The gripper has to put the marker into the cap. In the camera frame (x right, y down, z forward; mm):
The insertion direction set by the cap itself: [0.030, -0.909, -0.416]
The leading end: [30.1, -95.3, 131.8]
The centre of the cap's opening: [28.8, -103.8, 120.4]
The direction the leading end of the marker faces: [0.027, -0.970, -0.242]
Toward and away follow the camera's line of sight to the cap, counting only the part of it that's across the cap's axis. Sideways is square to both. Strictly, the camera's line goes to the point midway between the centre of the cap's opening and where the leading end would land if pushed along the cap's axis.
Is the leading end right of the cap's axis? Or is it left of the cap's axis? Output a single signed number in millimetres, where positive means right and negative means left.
0.5
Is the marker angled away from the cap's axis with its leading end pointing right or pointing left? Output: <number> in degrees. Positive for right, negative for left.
-2
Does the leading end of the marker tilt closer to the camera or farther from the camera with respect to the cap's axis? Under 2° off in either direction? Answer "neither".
farther
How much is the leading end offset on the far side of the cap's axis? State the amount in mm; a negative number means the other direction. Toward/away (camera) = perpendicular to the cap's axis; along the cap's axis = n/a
7.0
